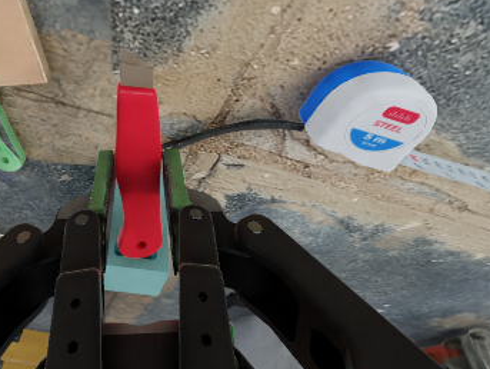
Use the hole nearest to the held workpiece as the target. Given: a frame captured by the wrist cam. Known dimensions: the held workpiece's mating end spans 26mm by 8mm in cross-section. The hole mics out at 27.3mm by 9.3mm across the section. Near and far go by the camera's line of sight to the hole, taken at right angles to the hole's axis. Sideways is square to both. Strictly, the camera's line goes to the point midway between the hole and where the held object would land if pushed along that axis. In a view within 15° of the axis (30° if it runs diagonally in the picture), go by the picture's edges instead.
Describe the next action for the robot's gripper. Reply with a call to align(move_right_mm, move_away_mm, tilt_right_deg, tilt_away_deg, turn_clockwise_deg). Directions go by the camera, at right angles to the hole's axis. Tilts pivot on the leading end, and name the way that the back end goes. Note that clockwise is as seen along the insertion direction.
align(-3.3, 6.3, 13, 1, 9)

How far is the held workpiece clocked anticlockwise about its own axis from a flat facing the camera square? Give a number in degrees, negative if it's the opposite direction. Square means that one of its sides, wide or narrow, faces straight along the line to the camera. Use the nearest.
+5.7

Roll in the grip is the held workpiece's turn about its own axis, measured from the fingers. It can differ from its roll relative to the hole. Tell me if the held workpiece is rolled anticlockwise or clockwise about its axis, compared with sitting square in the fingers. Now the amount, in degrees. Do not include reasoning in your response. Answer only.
Anticlockwise, 6.9 degrees

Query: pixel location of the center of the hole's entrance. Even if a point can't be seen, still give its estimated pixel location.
(135,249)

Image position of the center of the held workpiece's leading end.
(140,252)

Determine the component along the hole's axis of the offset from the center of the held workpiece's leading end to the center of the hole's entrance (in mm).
13.1 mm

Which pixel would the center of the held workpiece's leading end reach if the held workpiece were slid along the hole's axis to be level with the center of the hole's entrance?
(136,262)
